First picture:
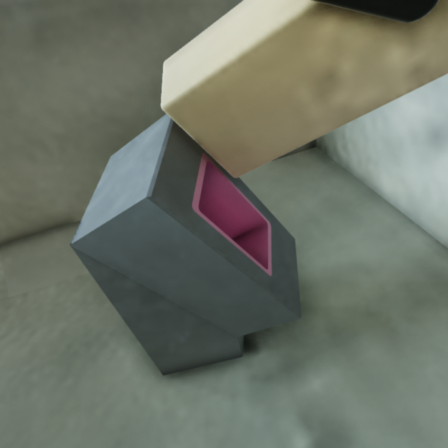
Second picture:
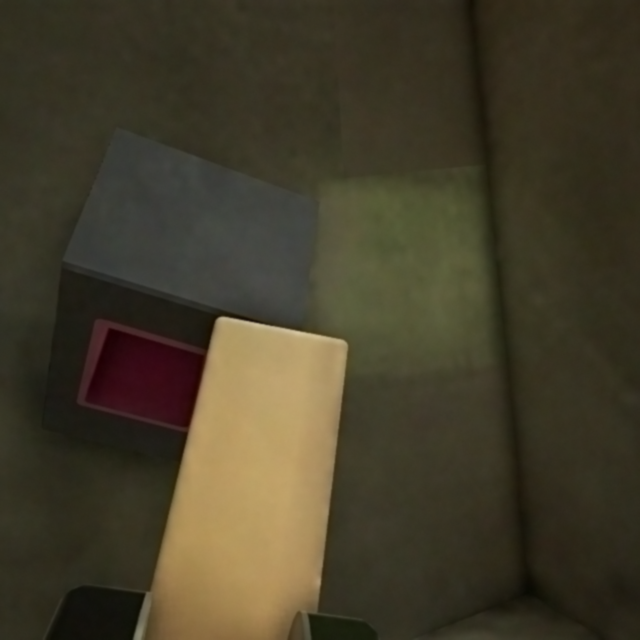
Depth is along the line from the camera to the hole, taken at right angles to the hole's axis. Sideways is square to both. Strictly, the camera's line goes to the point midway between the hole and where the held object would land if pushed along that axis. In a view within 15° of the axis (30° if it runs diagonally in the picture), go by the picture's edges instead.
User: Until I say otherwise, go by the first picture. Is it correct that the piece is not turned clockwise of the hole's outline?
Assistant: Yes
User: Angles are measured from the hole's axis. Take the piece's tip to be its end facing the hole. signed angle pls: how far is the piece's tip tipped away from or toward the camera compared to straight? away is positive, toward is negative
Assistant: -2.2°
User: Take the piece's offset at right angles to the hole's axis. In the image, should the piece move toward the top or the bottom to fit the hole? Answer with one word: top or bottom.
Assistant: bottom
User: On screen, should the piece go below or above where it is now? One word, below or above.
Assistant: below
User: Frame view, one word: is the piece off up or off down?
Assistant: up
